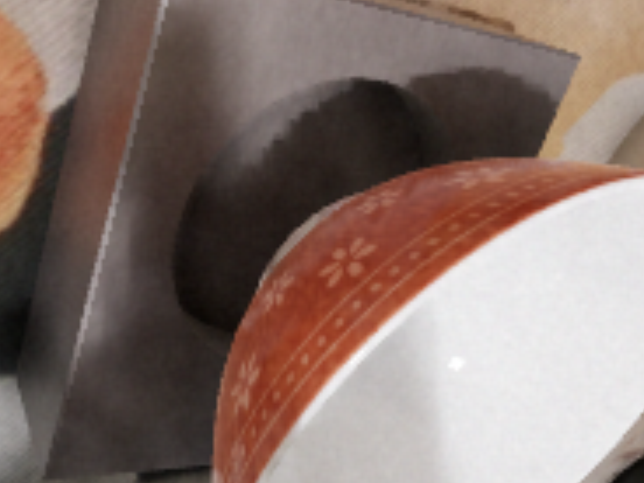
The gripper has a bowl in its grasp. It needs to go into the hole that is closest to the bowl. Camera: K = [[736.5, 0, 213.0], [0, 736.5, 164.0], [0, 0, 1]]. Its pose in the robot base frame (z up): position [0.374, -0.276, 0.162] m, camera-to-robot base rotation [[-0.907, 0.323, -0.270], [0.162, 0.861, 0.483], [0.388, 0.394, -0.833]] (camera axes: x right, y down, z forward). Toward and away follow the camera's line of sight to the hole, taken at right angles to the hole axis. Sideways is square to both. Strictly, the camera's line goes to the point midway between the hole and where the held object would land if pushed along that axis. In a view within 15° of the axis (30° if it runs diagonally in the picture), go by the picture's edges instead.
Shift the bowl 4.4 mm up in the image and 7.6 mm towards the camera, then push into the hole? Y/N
No. Swing the bowl's rear end 2° up in the image and 9° towards the camera, pivoting on its leading end. Then make that move, and slide it straight in.

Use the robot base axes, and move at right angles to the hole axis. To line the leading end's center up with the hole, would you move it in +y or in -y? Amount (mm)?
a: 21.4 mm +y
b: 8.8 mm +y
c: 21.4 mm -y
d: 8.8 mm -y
d

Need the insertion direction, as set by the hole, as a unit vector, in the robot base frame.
[0.00, 0.00, -1.00]

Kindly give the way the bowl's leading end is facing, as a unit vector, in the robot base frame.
[0.05, -0.16, -0.99]

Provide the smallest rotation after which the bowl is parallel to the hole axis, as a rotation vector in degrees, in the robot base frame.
[9, 3, 0]
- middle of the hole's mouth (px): x=325, y=233
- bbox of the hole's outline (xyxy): [173, 78, 457, 367]
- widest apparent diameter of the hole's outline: 325 px
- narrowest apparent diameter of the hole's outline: 241 px
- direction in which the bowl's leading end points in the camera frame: [-0.46, -0.51, 0.73]
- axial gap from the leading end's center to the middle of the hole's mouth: 4.6 mm
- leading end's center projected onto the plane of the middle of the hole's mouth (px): x=329, y=264
